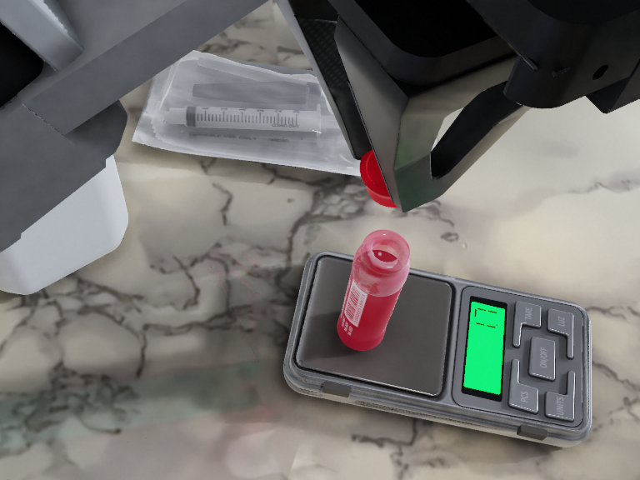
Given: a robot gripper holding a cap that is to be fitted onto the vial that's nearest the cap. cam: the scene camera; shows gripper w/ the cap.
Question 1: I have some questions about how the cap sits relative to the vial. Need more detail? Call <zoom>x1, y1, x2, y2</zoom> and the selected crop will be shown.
<zoom>280, 100, 480, 300</zoom>
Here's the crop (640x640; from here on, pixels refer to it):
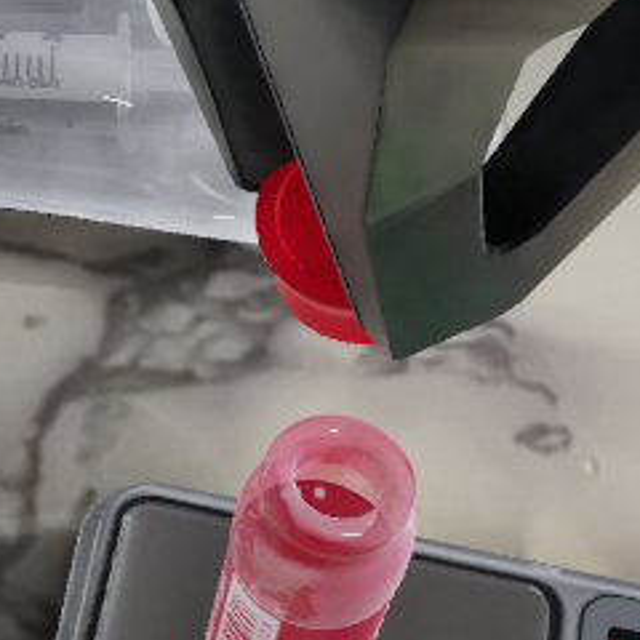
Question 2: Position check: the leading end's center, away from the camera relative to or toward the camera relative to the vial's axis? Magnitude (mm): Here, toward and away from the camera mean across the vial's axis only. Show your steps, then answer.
Leading end at x=366, y=264, vial at x=340, y=475
Gap along the axis ≈ 35.3 mm
Pushed straight on, it lands at x=303, y=477
Its miss has a component of 12.4 px toward the camera
Scale that way ≈ 8.35 px/mm
Offset = 12.4 / 8.35 = 1.5 mm
Final answer: 1.5 mm toward
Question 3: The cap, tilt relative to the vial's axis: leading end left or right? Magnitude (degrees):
9 degrees right
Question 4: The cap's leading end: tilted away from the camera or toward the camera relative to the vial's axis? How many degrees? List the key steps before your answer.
If it were straight, the cap would be seen about 39° from end-on
It's seen about 30° from end-on
Its upper end leans 39 - 30 = 9° toward the camera, so its leading end points away from the camera
Final answer: 9 degrees away
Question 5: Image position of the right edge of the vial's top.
x=416, y=498
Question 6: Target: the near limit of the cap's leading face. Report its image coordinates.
x=344, y=344
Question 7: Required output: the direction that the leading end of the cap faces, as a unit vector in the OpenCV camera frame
[0.12, 0.43, 0.90]
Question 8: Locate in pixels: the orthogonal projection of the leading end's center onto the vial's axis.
x=409, y=263
